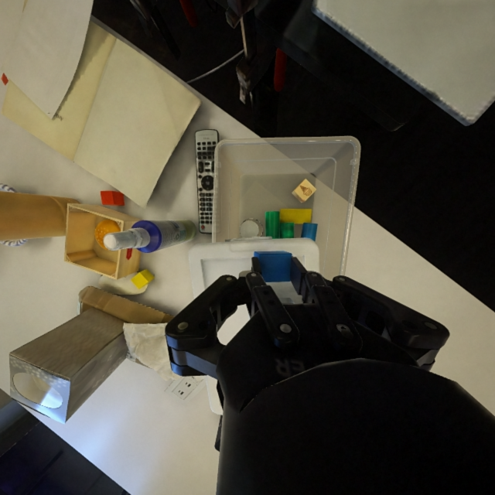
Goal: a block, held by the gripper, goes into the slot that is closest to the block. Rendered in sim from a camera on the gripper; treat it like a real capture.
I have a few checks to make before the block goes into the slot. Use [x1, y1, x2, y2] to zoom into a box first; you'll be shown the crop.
[220, 240, 320, 340]
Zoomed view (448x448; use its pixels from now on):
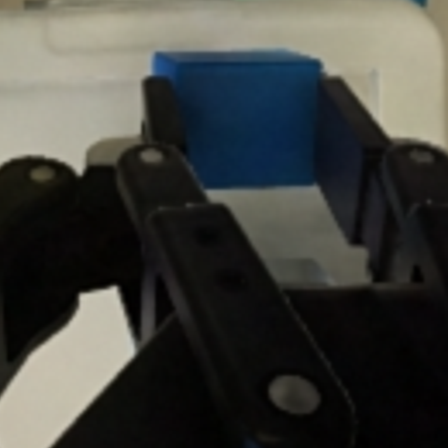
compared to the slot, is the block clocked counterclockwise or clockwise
counterclockwise
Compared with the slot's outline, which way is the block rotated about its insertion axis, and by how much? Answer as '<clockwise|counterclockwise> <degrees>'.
counterclockwise 6
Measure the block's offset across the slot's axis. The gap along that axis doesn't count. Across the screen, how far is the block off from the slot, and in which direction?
6.7 mm to the left
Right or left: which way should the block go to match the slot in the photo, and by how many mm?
Right, 6.7 mm
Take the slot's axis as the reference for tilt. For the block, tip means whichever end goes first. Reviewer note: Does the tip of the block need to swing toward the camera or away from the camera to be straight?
The tip needs to swing 2° away from the camera.
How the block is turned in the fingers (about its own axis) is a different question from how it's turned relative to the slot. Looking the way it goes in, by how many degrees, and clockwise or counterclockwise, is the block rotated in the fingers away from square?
It's rotated 7° counterclockwise away from square.
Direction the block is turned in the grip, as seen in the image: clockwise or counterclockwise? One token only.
counterclockwise
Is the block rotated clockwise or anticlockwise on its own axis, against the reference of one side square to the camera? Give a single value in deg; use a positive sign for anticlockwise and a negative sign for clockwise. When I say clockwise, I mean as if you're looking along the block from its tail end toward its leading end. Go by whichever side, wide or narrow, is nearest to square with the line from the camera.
18
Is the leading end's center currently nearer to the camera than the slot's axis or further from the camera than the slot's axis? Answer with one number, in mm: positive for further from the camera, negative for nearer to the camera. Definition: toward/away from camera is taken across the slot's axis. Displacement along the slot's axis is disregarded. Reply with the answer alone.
5.2
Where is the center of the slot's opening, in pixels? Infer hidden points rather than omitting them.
(255, 276)
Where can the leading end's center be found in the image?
(230, 178)
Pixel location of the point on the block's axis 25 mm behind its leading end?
(235, 75)
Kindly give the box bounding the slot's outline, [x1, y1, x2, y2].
[171, 258, 344, 298]
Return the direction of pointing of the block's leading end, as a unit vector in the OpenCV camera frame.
[-0.02, 0.99, 0.14]
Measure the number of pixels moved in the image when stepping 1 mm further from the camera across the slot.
2.1
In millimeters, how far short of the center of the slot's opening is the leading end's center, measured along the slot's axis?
21.9 mm
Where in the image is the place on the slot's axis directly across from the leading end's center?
(259, 188)
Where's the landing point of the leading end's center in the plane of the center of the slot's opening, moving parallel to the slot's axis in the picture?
(227, 263)
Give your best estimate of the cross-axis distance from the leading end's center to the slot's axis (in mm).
8.5 mm
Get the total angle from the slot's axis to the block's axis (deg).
2 degrees
